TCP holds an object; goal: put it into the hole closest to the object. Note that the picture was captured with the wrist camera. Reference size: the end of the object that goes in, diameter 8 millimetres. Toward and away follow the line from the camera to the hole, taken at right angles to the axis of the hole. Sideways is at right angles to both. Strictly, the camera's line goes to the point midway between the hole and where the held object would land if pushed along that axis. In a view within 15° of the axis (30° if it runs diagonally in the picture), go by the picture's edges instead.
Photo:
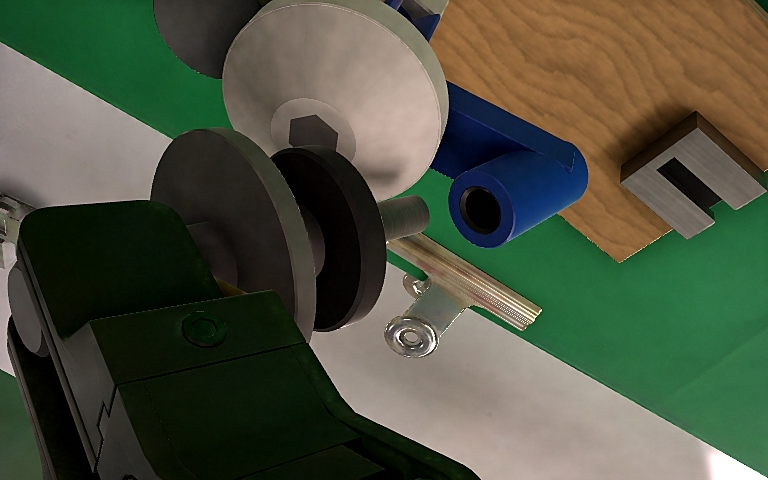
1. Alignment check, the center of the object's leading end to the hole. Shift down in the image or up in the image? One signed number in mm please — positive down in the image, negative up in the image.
5.5
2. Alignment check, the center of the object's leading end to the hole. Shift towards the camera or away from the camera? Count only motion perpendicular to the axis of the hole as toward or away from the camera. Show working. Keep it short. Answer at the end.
Leading end at (418, 213), hole at (480, 209)
Gap along the axis ≈ 7.6 mm
Pushed straight in, it lands at (440, 201)
Its miss has a component of 31.2 px away from the camera
Scale that way ≈ 3.56 px/mm
Offset = 31.2 / 3.56 = 8.8 mm
Answer: towards
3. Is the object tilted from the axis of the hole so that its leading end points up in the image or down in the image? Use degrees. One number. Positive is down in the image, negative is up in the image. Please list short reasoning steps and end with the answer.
Leading end at (418, 213)
50 mm back along its center line: (208, 264)
If it were straight, that would be at (226, 312)
The difference has a component of 50.3 px up in the image
At about 6.11 px/mm, that's 50.3 / 6.11 = 8.2 mm
Its rear end leans asin(8.2 / 50) = 9° that way, so its leading end points down in the image
Answer: 9
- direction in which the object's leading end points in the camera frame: [0.72, -0.19, 0.67]
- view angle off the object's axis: 45°
